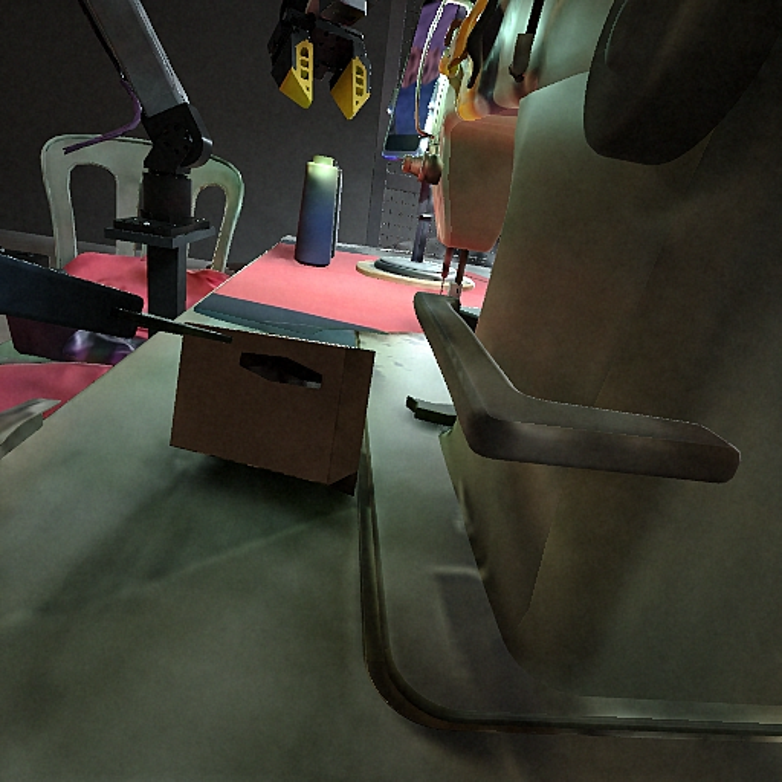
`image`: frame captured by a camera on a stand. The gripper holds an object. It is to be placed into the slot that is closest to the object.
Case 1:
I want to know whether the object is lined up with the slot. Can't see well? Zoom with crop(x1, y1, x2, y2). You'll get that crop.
crop(0, 130, 400, 530)
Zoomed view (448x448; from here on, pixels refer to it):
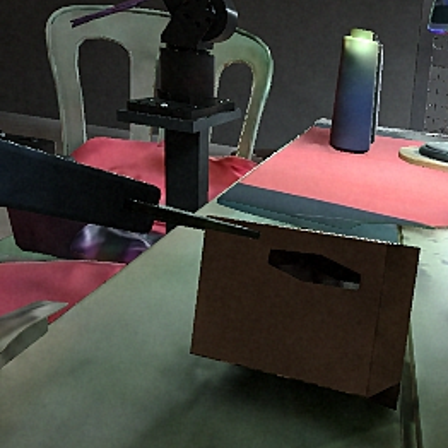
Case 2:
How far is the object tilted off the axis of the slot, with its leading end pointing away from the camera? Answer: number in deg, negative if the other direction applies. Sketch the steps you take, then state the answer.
Leading end at [232, 231]
30 mm back along its center line: [97, 198]
If it were straight, that would be at [106, 216]
The difference has a component of 10.7 px further from the camera
At about 4.88 px/mm, that's 10.7 / 4.88 = 2.2 mm
Its rear end leans asin(2.2 / 30) = 4° that way, so its leading end points nearer to the camera
Final answer: -4
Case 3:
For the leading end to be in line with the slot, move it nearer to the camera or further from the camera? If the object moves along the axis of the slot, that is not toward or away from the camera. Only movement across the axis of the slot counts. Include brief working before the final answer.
Leading end at [232, 231], slot at [313, 268]
Gap along the axis ≈ 30.4 mm
Pushed straight in, it lands at [310, 240]
Its miss has a component of 4.6 px further from the camera
Scale that way ≈ 3.4 px/mm
Offset = 4.6 / 3.4 = 1.4 mm
Final answer: nearer
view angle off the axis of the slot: 31°
